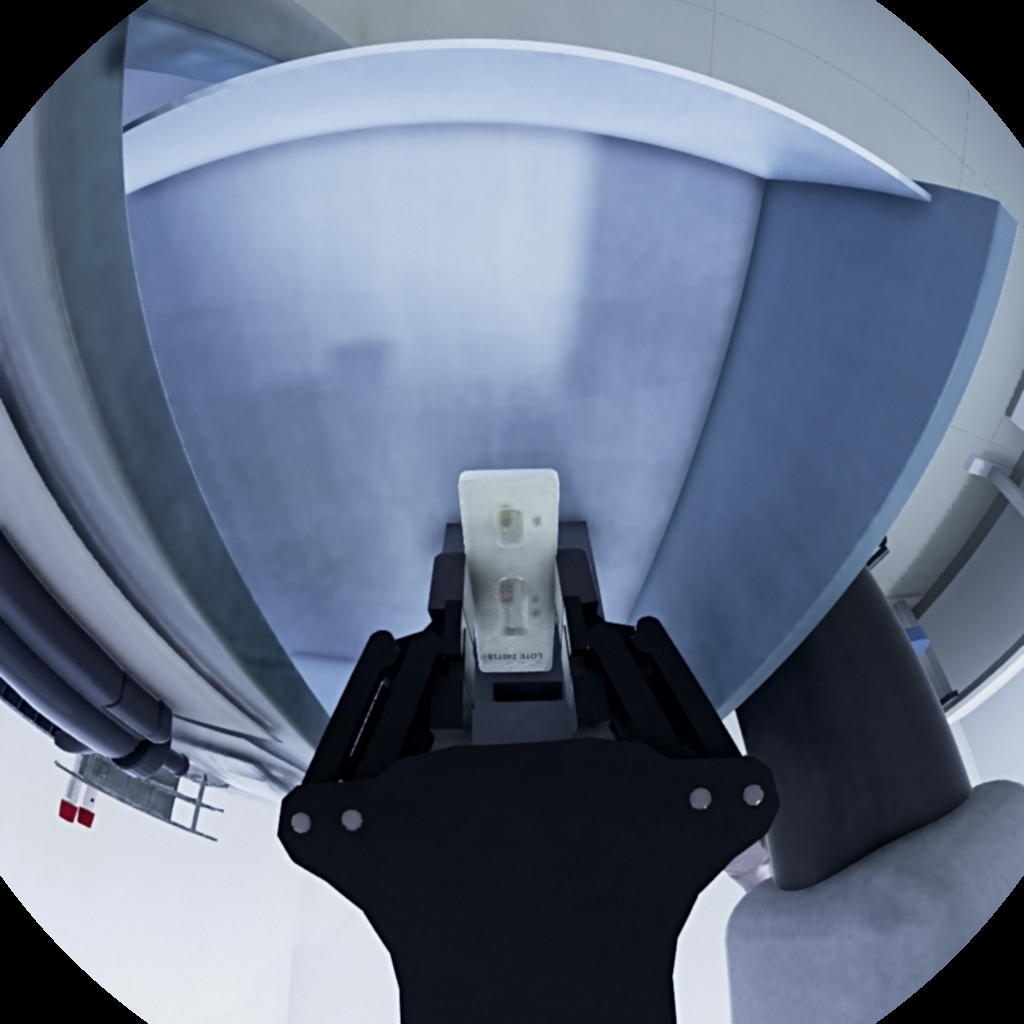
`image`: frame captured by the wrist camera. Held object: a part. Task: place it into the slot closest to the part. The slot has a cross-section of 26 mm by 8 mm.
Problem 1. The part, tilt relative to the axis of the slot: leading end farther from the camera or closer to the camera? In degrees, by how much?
10° closer
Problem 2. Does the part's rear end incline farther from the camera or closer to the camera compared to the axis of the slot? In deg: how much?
10° farther
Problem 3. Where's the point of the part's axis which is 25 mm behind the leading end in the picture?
[513, 611]
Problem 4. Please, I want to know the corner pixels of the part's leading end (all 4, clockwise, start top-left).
[480, 660], [550, 659], [551, 671], [480, 672]
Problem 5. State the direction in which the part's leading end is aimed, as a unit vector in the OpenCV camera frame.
[0.03, 0.86, 0.51]
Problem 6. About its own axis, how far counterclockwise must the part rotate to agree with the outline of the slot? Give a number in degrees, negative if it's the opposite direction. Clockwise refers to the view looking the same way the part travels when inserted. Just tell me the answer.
0
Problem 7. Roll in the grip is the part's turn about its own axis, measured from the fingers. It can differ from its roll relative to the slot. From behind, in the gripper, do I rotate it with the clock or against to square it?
against
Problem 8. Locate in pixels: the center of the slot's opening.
[527, 691]
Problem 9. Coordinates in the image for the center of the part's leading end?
[515, 666]
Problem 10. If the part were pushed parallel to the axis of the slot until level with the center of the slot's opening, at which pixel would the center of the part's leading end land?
[516, 694]
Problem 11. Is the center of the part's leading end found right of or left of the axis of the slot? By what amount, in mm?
4.2 mm left
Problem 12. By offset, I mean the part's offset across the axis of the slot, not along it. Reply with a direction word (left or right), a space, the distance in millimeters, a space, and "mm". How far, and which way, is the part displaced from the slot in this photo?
left 4.2 mm
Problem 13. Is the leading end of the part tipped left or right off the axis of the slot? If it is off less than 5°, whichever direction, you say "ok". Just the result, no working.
ok
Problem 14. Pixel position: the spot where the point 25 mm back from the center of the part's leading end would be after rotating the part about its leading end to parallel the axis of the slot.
[515, 623]
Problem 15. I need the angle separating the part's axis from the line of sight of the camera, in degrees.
39
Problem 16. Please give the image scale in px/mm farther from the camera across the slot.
2.4
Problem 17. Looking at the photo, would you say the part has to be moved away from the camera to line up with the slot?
Yes
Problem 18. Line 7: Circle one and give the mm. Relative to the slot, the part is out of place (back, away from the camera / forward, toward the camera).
Forward, toward the camera, 1.4 mm
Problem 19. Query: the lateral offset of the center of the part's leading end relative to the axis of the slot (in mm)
4.4
